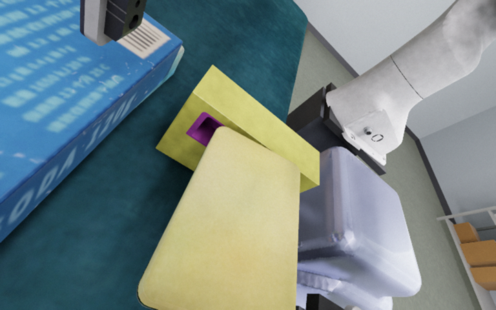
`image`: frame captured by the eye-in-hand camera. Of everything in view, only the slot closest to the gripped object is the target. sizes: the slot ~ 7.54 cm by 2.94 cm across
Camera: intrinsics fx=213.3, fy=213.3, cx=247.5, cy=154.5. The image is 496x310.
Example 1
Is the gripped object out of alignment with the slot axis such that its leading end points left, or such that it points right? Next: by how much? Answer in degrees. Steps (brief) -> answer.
Leading end at (254, 154)
50 mm back along its center line: (240, 208)
If it were straight, that would be at (239, 209)
The difference has a component of 1.0 px right
At about 1.54 px/mm, that's 1.0 / 1.54 = 0.6 mm
Its back end leans asin(0.6 / 50) = 1° that way, so its leading end points left
Final answer: left, 1°
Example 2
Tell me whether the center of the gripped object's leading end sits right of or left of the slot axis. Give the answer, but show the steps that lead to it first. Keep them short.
Leading end at (254, 154), slot at (237, 152)
Gap along the axis ≈ 2.3 mm
Pushed straight in, it lands at (254, 152)
Its miss has a component of 16.7 px right
Scale that way ≈ 1.21 px/mm
Offset = 16.7 / 1.21 = 13.8 mm
Final answer: right
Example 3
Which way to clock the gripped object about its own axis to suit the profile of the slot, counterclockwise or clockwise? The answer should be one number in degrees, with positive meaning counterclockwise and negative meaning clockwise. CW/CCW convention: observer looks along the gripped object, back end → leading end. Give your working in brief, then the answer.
Across its leading end, its midline runs from (217, 135) to (288, 172)
Matched to the slot, that would run from (221, 130) to (283, 175)
So it's rolled about 10° counterclockwise
Final answer: -10
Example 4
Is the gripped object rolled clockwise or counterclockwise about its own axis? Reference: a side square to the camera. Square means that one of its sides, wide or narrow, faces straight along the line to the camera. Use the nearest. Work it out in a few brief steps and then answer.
Across its leading end, its midline runs from (217, 135) to (288, 172)
Square to the camera, that would run from (214, 144) to (294, 164)
So it's rolled about 19° clockwise
Final answer: clockwise
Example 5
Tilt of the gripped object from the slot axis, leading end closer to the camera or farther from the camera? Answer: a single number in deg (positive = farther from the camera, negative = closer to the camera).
3
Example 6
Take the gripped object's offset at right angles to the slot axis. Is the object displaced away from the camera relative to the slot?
No
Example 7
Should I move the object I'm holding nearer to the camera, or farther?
I should move it farther.
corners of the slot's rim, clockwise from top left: (207, 115), (282, 169), (260, 181), (191, 135)
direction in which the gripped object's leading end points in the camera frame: [0.20, -0.69, 0.70]
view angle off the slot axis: 49°
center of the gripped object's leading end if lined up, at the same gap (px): (236, 154)
